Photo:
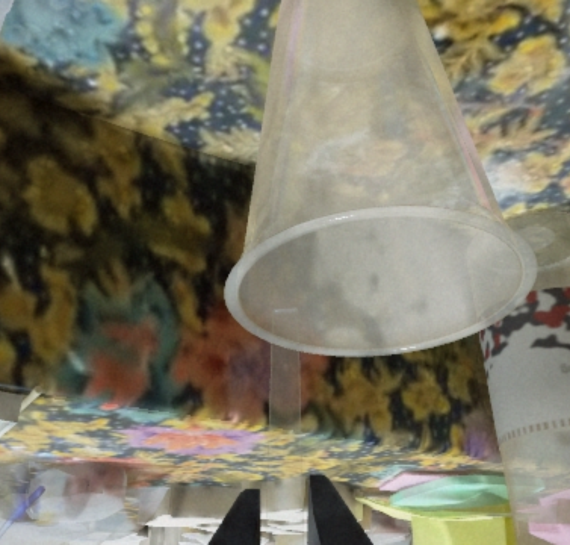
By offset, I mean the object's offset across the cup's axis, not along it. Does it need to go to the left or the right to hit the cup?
right

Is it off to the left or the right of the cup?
left

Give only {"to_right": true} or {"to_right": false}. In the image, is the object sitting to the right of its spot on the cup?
{"to_right": false}

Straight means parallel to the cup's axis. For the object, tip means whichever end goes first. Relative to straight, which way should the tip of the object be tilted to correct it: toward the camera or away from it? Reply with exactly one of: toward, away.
toward

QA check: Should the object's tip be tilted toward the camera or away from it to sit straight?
The tip should be tilted 24.8° toward the camera.

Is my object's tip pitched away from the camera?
Yes.
